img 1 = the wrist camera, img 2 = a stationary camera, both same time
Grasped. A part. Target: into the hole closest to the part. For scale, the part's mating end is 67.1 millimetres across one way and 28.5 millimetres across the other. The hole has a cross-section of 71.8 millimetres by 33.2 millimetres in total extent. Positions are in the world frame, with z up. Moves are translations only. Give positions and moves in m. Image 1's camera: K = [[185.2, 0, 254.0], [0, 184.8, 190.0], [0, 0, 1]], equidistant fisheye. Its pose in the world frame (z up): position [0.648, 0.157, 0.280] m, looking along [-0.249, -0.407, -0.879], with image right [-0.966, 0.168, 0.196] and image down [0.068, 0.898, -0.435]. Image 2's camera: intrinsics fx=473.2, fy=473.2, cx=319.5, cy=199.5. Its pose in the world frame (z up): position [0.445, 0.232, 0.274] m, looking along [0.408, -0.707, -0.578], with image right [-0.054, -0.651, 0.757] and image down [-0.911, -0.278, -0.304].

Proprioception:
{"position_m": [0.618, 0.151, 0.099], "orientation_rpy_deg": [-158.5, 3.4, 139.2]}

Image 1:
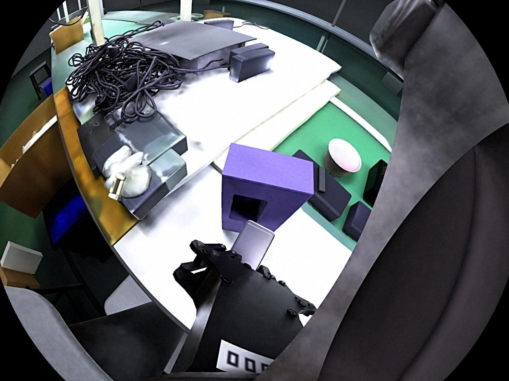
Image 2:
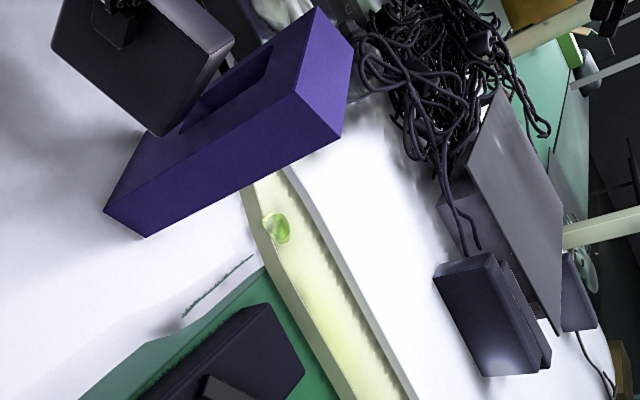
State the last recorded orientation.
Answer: [-158.5, 3.4, 139.2]
